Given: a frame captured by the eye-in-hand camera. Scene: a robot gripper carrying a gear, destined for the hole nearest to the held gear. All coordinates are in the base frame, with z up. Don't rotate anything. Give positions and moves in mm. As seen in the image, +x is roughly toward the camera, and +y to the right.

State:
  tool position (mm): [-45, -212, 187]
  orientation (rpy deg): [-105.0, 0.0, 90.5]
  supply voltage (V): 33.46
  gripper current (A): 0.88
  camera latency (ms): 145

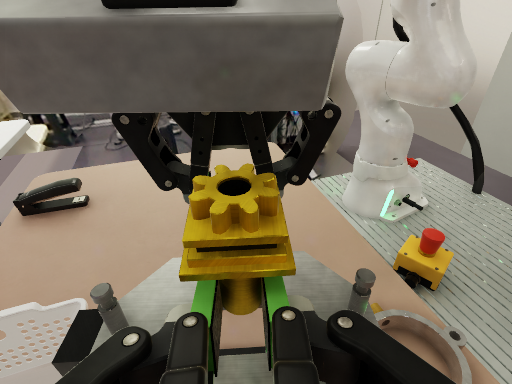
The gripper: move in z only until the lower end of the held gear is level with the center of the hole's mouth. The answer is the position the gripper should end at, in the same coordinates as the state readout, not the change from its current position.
[-45, -212, 153]
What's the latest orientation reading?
[-105.0, 0.0, 90.5]
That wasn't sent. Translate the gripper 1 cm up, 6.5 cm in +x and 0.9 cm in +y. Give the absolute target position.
[20, -203, 197]
